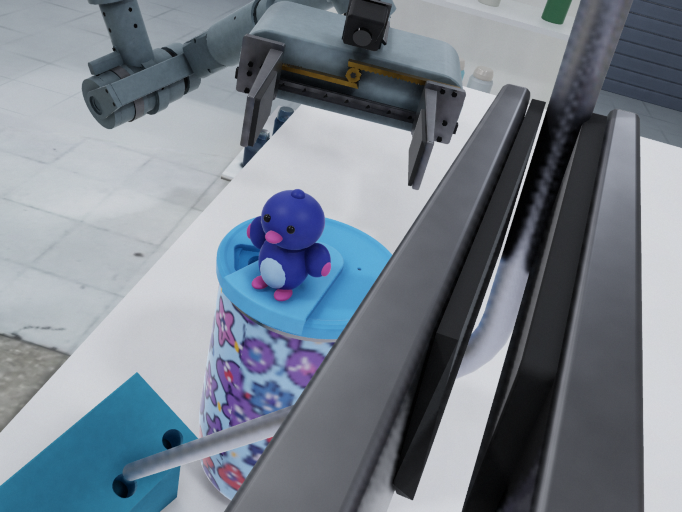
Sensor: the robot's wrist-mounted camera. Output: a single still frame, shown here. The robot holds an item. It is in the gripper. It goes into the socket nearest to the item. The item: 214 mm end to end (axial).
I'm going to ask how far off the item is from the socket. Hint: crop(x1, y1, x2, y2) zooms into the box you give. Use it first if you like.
crop(70, 412, 170, 512)
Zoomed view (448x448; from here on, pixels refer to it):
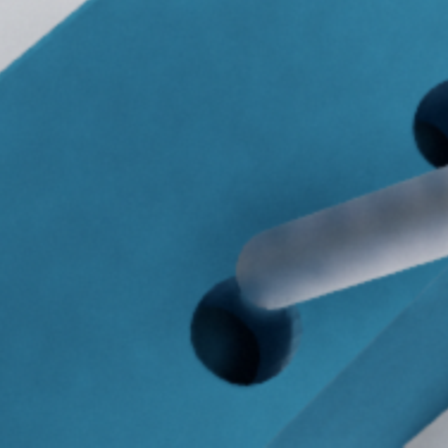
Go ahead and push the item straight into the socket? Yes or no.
No. Swing the item's rear end 13 degrees left and 3 degrees down in the image, pivoting on its leading end. Move the item 2 mm right and 1 mm down in the image. Then guide it straight in.
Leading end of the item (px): x=272, y=269
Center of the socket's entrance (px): x=246, y=329
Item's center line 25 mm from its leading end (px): x=414, y=209
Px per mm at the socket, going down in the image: 12.5
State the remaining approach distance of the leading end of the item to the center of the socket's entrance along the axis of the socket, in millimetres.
Can't tell exactly from nearly end-on: roughly 20 to 48 mm. A look from the side would settle it.
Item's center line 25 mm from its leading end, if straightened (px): x=333, y=220
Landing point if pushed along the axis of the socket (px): x=220, y=310
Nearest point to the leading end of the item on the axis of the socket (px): x=300, y=290
